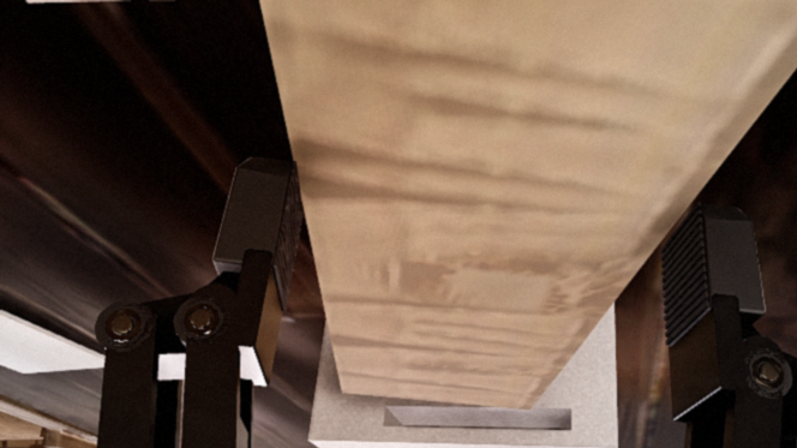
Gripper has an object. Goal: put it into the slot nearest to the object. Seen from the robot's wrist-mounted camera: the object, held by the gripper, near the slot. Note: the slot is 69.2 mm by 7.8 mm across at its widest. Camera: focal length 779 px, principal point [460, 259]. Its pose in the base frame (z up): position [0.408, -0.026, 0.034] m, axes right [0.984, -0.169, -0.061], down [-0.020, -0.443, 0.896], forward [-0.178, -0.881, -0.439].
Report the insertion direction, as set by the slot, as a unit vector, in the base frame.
[0.00, -1.00, 0.00]
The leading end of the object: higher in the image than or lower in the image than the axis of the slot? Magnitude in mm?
0.6 mm higher
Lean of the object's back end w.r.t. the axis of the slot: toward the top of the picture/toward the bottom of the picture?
down
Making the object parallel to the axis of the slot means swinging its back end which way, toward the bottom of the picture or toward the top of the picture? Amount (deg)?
3° up
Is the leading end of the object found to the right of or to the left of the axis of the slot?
left
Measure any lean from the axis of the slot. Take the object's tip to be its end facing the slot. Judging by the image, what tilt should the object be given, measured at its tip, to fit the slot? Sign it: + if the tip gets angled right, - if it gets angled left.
15°
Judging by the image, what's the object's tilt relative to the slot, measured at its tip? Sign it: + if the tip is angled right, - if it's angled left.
-15°
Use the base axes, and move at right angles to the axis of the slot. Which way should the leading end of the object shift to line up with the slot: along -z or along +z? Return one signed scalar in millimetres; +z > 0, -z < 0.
0.1
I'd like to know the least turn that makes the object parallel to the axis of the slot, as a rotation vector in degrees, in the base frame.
[-2, 0, 15]
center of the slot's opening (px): [475, 417]
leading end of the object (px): [437, 398]
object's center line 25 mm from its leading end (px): [441, 379]
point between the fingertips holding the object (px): [492, 201]
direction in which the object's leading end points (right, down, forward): [-0.09, 0.39, 0.91]
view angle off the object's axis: 14°
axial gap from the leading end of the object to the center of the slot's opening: 24.6 mm
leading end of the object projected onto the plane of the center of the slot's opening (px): [450, 417]
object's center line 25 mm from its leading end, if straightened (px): [421, 374]
